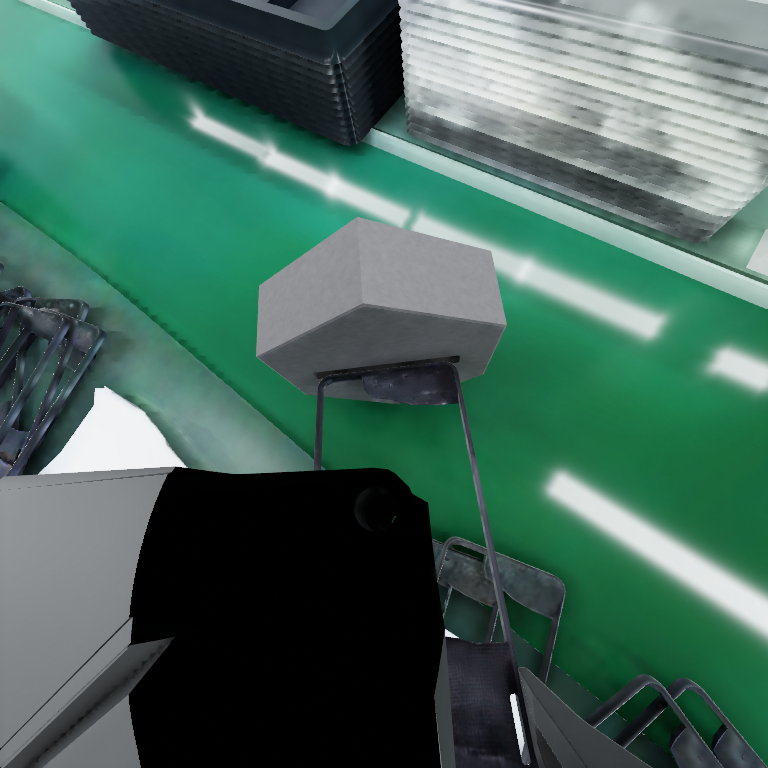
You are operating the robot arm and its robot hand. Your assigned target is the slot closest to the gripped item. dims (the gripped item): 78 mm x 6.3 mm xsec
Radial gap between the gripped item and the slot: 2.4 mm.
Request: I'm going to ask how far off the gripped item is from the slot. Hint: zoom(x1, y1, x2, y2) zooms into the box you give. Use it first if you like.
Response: zoom(230, 250, 500, 520)
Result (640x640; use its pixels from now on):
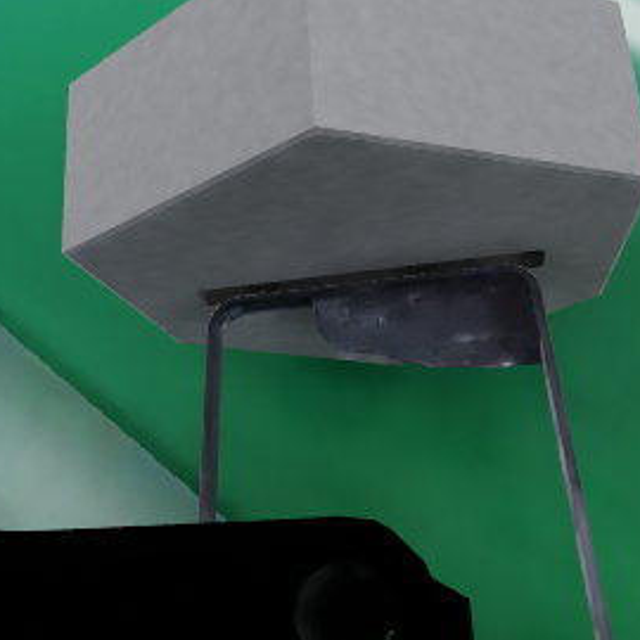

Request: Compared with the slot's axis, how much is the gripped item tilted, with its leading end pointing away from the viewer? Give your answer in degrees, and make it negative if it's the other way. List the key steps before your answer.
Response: If it were straight, the gripped item would be seen about 70° from end-on
It's seen about 57° from end-on
Its back end leans 70 - 57 = 13° toward the viewer, so its leading end points away from the viewer
=> 13

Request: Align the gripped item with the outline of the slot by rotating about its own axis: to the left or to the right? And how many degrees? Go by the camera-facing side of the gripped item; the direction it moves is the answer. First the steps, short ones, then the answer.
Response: Across its leading end, its midline runs from [225, 302] to [521, 267]
Matched to the slot, that would run from [225, 304] to [521, 266]
So it's rolled about 1° to the right
=> Left, 1 degree

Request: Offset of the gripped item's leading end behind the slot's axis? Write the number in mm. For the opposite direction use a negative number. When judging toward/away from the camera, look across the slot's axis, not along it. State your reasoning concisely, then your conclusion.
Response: Leading end at [370, 285], slot at [369, 278]
Gap along the axis ≈ 1.6 mm
Pushed straight in, it lands at [370, 279]
Its miss has a component of 0.5 px away from the viewer
Scale that way ≈ 1.47 px/mm
Offset = 0.5 / 1.47 = 0.3 mm
=> 0.3
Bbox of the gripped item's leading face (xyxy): [221, 260, 521, 309]
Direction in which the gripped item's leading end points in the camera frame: [-0.06, -0.85, 0.52]
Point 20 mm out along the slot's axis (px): [376, 359]
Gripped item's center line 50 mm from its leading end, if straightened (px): [388, 498]
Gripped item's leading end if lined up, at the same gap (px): [370, 285]
